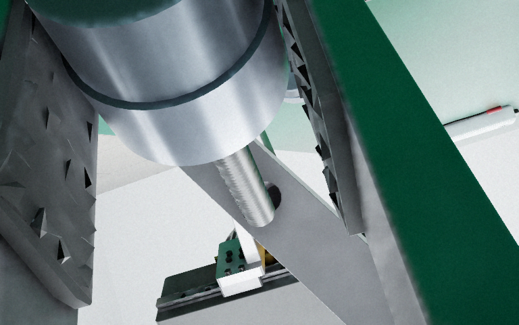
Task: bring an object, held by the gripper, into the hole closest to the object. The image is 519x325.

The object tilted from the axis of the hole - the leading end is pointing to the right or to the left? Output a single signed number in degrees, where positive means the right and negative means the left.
2
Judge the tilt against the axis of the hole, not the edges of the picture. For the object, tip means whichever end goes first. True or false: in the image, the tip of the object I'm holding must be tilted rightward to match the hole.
False
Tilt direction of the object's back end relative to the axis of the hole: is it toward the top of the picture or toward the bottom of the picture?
up
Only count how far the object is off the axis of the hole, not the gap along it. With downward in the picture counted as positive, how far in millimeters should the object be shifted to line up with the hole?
-3.9 mm
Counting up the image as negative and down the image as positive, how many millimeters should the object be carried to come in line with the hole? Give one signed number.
-3.9 mm
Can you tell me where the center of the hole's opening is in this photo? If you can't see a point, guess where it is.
[265, 197]
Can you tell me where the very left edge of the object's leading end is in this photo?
[243, 212]
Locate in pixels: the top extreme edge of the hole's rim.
[265, 181]
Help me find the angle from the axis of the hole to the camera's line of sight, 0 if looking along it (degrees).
9°
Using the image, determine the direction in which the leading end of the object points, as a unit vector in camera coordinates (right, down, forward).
[0.18, 0.44, 0.88]
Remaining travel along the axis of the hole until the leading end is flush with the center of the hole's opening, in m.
Can't tell exactly from nearly end-on: roughly 0.0090 to 0.0270 m. A look from the side would help.
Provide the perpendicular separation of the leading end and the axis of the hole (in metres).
0.0039 m
